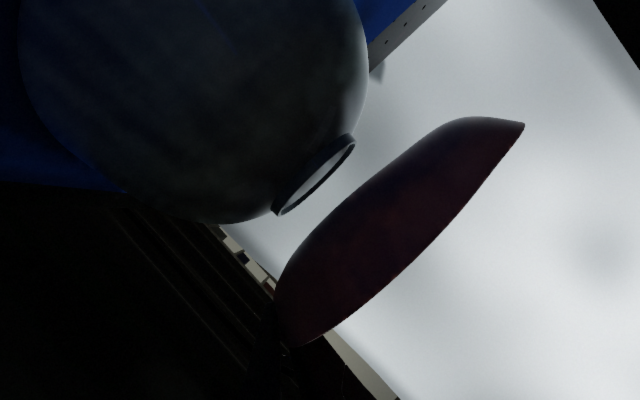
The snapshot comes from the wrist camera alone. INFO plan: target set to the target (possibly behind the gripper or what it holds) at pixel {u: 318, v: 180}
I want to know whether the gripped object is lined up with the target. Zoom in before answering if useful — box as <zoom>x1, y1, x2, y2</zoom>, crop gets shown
<zoom>240, 110, 490, 360</zoom>
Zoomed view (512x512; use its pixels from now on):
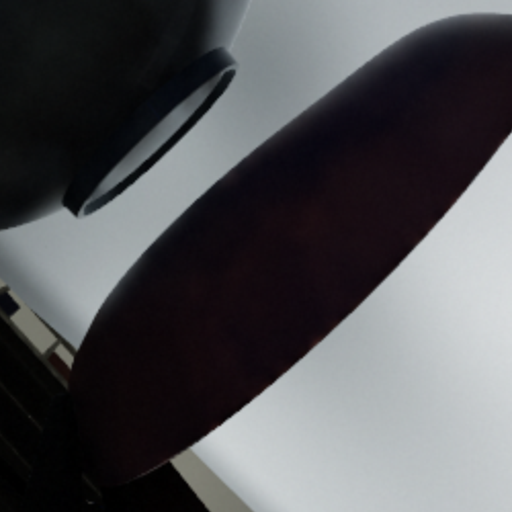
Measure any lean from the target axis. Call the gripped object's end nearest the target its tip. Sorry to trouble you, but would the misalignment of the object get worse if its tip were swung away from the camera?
Yes
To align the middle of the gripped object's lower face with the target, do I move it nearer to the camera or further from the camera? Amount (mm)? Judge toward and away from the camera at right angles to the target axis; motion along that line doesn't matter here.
Can't tell exactly from this view: probably between 7.0 mm nearer and 11.0 mm further. A closer look or another angle would help.
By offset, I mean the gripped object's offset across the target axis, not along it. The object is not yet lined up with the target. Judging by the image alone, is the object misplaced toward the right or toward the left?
Toward the right
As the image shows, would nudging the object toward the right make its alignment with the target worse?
Yes
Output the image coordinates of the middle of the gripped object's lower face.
(231, 200)
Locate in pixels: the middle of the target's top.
(160, 144)
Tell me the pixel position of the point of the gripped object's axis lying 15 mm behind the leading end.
(271, 243)
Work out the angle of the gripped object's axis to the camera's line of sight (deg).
85
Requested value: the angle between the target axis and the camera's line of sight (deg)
83
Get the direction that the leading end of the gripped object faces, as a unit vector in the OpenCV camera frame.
[-0.66, -0.72, 0.21]
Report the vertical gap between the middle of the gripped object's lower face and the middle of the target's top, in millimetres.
23.4
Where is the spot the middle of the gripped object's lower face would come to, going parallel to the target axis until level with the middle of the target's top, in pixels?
(170, 137)
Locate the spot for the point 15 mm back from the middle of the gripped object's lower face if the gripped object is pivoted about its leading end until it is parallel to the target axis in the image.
(270, 242)
